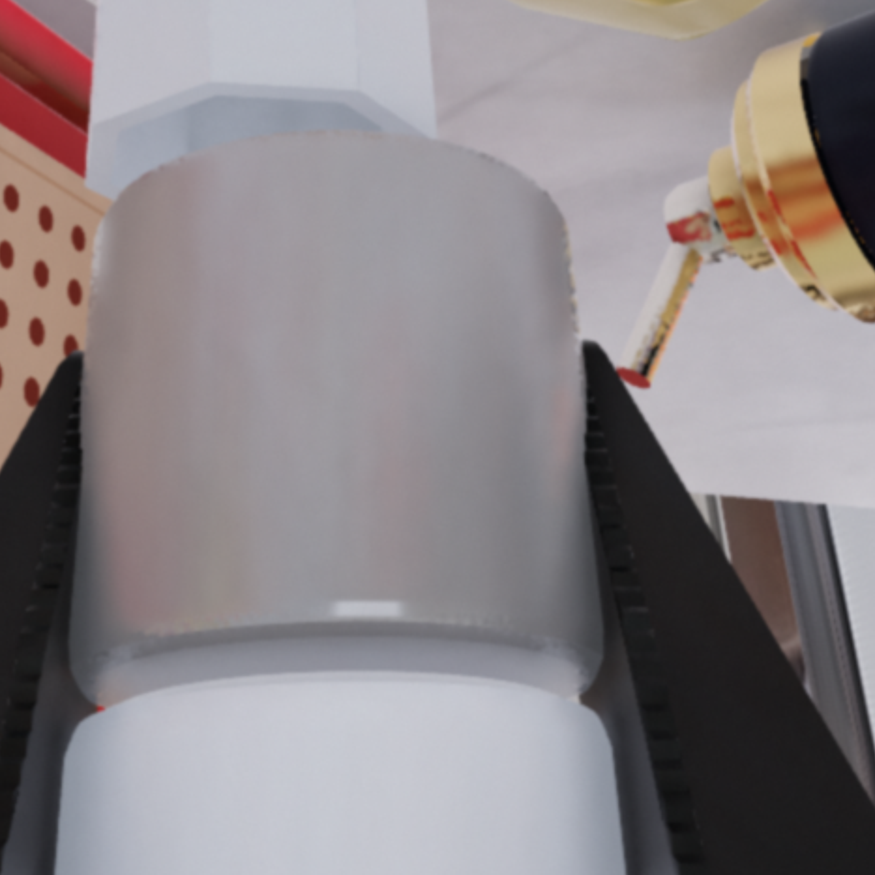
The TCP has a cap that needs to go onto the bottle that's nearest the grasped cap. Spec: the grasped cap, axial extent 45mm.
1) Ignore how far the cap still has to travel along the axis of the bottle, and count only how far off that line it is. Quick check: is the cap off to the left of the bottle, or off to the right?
It's off to the right.
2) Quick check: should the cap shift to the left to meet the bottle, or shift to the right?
It should shift to the left.
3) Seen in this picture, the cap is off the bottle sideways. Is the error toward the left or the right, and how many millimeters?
Toward the right, 4.0 mm
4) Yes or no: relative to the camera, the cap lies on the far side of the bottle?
No
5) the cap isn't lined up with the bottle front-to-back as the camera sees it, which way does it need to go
back, away from the camera
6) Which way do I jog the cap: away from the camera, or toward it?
away
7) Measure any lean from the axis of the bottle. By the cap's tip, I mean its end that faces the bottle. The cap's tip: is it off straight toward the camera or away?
Away, by 2.3°.
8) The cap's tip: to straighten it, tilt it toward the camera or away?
Toward, by 2.3°.
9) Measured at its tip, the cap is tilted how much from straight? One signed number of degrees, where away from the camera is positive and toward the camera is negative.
+2.3°
